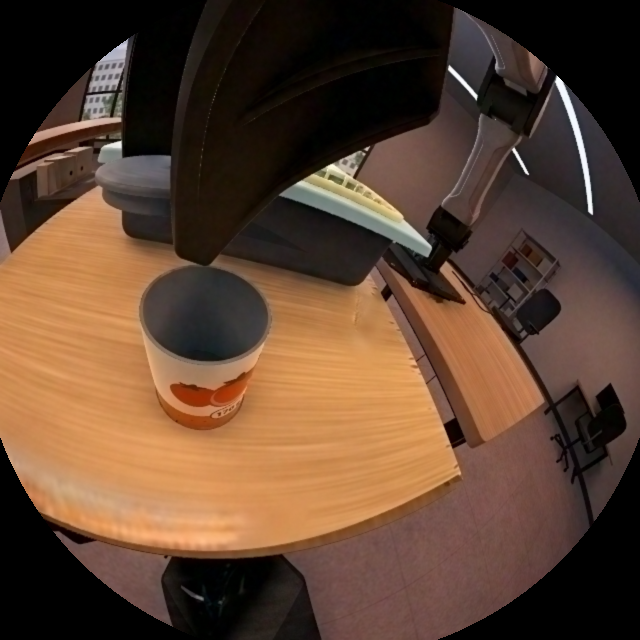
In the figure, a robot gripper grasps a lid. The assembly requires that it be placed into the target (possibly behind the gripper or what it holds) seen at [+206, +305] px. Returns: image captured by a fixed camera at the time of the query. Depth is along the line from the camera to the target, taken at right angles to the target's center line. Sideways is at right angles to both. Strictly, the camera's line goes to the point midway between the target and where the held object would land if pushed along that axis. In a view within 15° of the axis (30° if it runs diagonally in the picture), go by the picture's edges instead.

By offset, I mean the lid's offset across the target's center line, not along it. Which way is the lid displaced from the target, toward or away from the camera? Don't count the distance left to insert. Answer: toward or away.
away

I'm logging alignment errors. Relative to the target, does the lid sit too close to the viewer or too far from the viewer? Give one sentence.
It sits too far from the viewer.

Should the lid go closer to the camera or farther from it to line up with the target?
Closer

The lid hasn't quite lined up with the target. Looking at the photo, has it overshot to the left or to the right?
It has overshot to the left.

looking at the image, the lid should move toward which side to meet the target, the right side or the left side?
the right side

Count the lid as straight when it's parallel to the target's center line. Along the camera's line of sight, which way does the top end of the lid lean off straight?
Away from the camera
